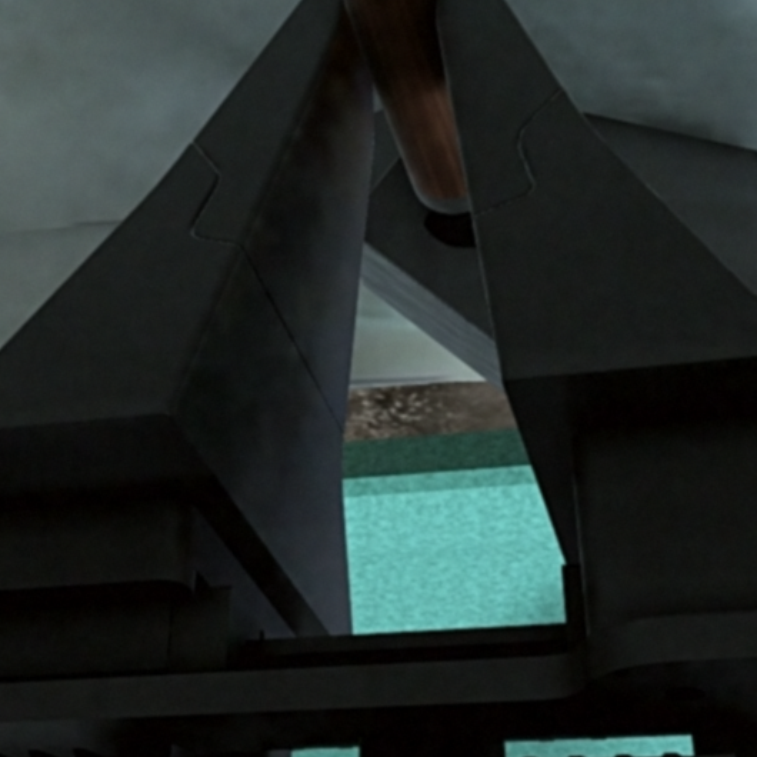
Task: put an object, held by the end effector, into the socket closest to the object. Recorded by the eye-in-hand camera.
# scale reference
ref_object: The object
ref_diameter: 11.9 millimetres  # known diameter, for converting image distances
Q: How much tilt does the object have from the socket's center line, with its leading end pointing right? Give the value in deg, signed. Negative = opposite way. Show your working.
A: Leading end at [459, 182]
30 mm back along its center line: [414, 56]
If it were straight, that would be at [458, 118]
The difference has a component of 41.1 px left
At about 8.5 px/mm, that's 41.1 / 8.5 = 4.8 mm
Its back end leans asin(4.8 / 30) = 9° that way, so its leading end points right
Answer: 9
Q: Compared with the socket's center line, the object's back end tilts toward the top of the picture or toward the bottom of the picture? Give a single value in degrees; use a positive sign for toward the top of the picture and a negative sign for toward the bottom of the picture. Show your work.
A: Leading end at [459, 182]
30 mm back along its center line: [414, 56]
If it were straight, that would be at [458, 118]
The difference has a component of 67.7 px toward the top of the picture
At about 8.03 px/mm, that's 67.7 / 8.03 = 8.4 mm
Its back end leans asin(8.4 / 30) = 16° that way, so its leading end points toward the bottom of the picture
Answer: 16
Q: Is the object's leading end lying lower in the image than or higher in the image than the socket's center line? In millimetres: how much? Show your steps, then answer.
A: Leading end at [459, 182], socket at [463, 202]
Gap along the axis ≈ 5.6 mm
Pushed straight in, it lands at [459, 192]
Its miss has a component of 10.5 px toward the top of the picture
Scale that way ≈ 6.99 px/mm
Offset = 10.5 / 6.99 = 1.5 mm
Answer: higher, 1.5 mm
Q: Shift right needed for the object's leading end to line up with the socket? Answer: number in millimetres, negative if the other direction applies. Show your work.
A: Leading end at [459, 182], socket at [463, 202]
Gap along the axis ≈ 5.6 mm
Pushed straight in, it lands at [459, 192]
Its miss has a component of 3.9 px left
Scale that way ≈ 7.23 px/mm
Offset = 3.9 / 7.23 = 0.5 mm
Answer: 0.5
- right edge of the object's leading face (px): [500, 177]
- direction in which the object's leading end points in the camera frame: [0.28, 0.56, 0.78]
